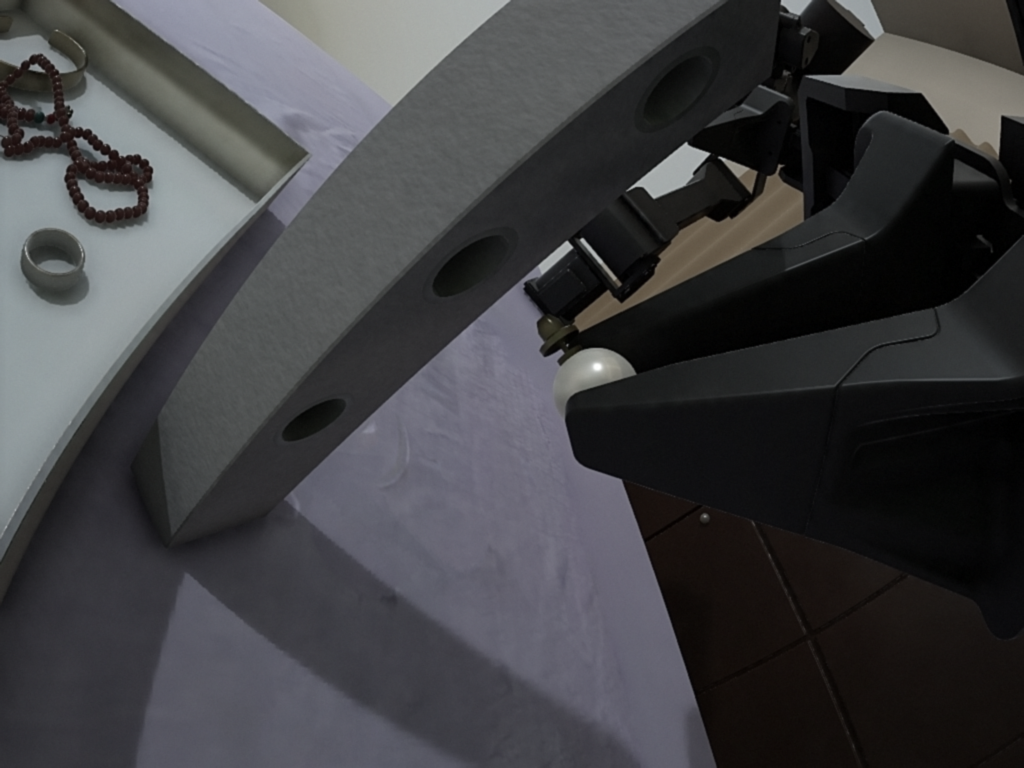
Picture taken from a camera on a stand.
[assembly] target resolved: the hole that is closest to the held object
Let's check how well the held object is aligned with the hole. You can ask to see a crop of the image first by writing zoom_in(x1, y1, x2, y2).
zoom_in(350, 210, 650, 510)
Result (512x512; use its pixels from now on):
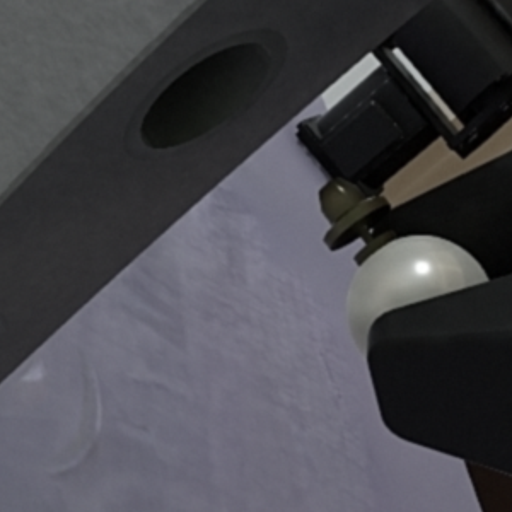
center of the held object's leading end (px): (328, 183)
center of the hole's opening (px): (207, 97)
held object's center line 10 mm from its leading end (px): (393, 273)
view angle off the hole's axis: 66 degrees
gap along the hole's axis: 15 mm
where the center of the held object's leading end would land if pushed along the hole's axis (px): (236, 63)
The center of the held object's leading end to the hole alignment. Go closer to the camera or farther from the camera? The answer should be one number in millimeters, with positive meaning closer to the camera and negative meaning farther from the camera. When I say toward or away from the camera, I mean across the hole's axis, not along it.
-2
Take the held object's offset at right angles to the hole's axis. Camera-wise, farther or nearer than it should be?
Nearer
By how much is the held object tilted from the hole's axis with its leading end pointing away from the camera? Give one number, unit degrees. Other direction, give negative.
0
